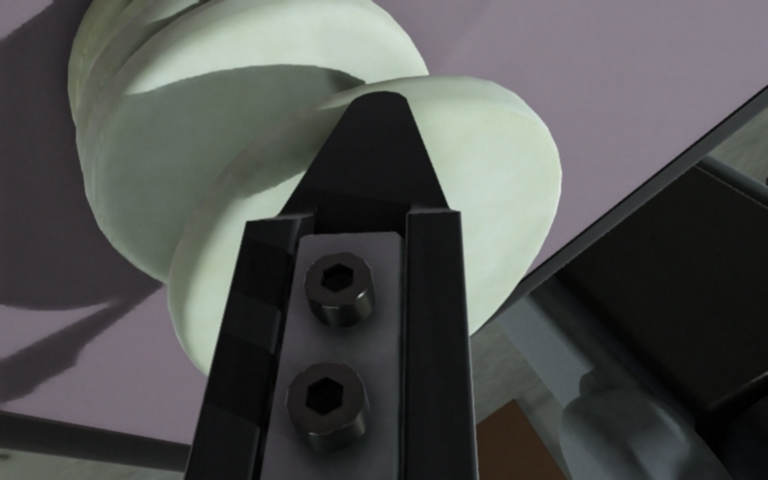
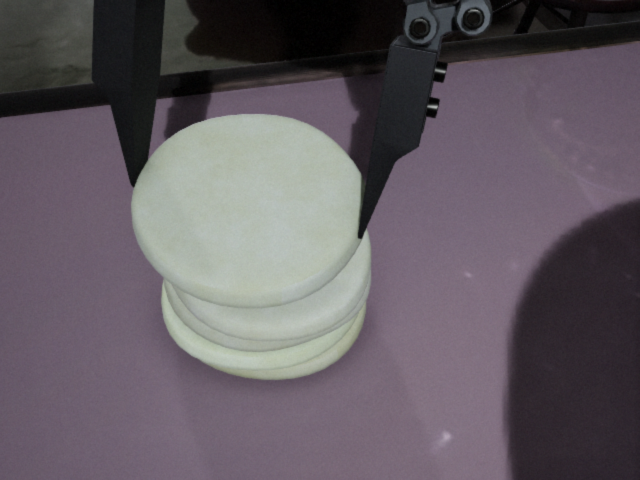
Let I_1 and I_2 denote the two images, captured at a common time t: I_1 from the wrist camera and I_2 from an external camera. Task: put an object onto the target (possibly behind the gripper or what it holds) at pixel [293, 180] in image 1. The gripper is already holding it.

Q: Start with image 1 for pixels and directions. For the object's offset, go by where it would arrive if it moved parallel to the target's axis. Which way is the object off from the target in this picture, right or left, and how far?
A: Right, 7.4 mm
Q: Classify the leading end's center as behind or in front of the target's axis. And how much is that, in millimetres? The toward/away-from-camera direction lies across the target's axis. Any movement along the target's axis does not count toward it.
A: 4.6 mm behind
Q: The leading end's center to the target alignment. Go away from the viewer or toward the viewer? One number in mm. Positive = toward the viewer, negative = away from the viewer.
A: +4.6
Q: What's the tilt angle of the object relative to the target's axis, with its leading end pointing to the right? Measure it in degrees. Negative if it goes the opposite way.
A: -1
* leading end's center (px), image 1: (373, 248)
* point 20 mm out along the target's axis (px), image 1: (326, 246)
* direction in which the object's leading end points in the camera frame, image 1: [-0.43, -0.66, 0.62]
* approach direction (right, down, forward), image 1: [-0.41, -0.67, 0.62]
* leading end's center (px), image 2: (251, 211)
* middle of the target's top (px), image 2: (268, 238)
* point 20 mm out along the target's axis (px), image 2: (268, 199)
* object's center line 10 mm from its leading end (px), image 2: (250, 189)
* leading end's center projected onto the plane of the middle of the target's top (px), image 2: (253, 254)
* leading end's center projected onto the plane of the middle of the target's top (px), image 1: (332, 177)
